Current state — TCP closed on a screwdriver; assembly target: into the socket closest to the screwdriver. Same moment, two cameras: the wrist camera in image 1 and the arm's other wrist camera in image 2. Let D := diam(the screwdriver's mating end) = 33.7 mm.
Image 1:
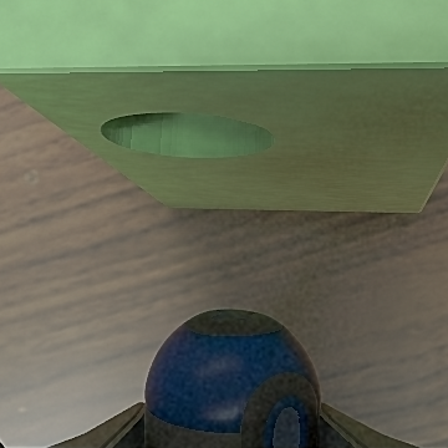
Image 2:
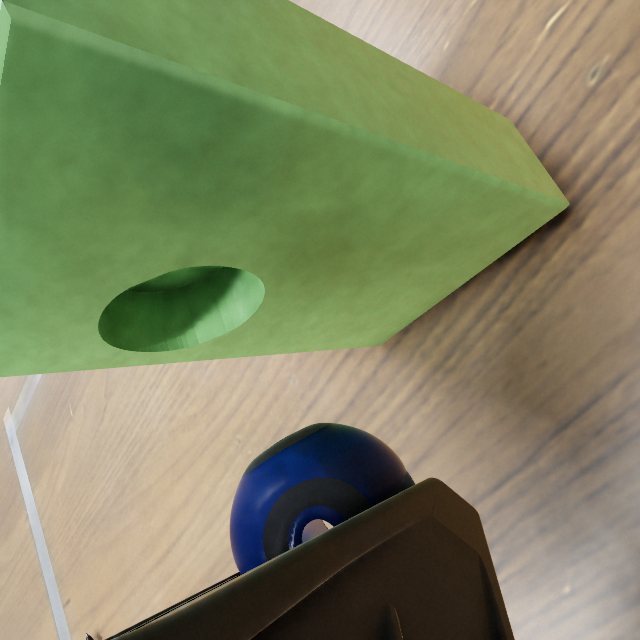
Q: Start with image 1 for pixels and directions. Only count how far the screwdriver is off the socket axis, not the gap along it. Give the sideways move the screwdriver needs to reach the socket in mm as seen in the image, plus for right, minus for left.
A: -11.1 mm
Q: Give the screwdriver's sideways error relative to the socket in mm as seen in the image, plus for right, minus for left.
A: +11.1 mm
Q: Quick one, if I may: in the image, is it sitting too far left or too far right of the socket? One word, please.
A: right
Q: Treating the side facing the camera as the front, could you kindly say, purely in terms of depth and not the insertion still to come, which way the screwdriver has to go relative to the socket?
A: Toward the front
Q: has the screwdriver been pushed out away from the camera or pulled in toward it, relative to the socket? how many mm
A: pushed out away from the camera, 3.7 mm
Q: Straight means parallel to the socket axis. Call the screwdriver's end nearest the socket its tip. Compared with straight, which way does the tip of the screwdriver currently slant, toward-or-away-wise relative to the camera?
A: Toward the camera
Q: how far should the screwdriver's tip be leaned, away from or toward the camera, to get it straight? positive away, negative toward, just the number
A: +14°
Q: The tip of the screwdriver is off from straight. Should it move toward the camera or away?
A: away
